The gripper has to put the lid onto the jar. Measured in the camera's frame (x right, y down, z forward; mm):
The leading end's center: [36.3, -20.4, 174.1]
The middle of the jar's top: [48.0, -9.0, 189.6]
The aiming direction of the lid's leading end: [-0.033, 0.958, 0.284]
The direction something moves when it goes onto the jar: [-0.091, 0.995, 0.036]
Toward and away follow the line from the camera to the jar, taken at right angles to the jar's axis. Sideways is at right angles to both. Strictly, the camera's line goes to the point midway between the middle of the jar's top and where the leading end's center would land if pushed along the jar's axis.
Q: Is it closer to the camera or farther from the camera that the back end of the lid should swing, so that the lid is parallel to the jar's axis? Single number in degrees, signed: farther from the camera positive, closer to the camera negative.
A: 14.8

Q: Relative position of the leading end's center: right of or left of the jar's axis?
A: left

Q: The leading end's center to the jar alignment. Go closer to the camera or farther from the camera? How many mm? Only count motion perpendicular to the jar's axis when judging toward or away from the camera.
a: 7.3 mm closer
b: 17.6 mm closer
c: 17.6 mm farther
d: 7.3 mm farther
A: c

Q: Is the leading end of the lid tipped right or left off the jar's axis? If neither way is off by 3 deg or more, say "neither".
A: neither
